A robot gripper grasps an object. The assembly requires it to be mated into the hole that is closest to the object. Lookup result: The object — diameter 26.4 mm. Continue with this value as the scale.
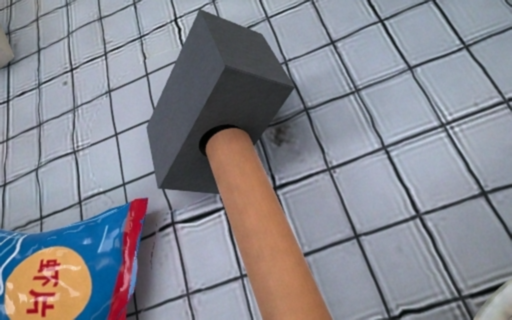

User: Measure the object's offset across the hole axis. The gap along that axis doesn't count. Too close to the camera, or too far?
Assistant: Too far.
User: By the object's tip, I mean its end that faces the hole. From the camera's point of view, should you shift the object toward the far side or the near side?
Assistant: The near side
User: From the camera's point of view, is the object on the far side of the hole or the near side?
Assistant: The far side
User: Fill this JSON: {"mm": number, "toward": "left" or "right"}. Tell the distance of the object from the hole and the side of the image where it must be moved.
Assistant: {"mm": 2.5, "toward": "left"}
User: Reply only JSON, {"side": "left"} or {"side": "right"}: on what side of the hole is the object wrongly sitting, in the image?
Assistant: {"side": "right"}
